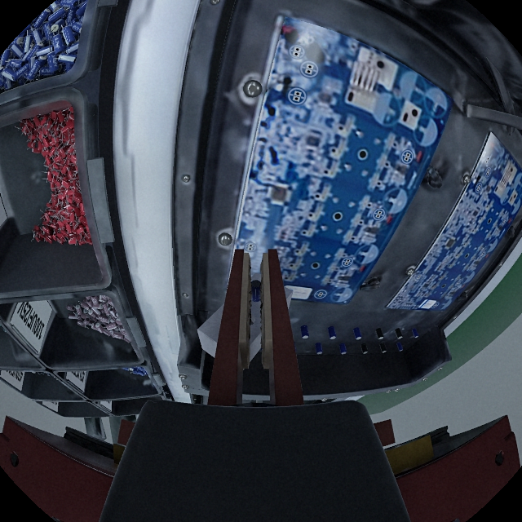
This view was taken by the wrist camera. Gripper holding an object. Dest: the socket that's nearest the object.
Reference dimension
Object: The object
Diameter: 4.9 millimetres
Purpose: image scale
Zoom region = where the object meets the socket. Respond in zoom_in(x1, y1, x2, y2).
zoom_in(220, 270, 320, 370)
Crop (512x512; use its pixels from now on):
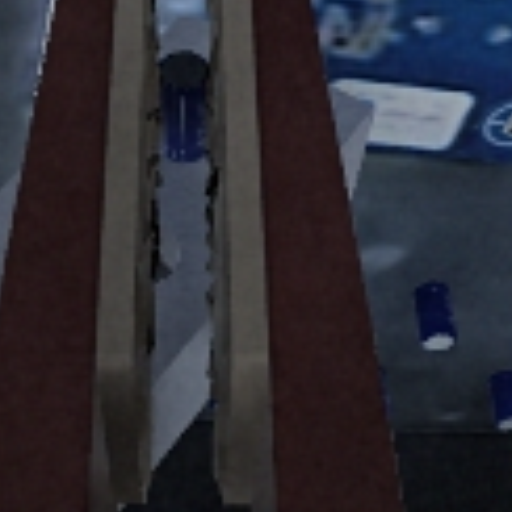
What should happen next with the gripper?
Tilt the object's rear end 4 degrees right and 5 degrees to the far side, pivoting on its leading end. Move the object 4 mm left and 2 mm to the far side. Then push it straight in.
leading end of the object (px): (184, 144)
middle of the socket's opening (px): (137, 250)
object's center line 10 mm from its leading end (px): (183, 76)
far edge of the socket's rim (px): (140, 216)
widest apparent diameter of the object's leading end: 55 px
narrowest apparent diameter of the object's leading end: 44 px
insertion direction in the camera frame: [-0.08, 0.76, 0.65]
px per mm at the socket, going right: 9.6
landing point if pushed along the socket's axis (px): (172, 267)
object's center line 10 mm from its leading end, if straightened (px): (192, 69)
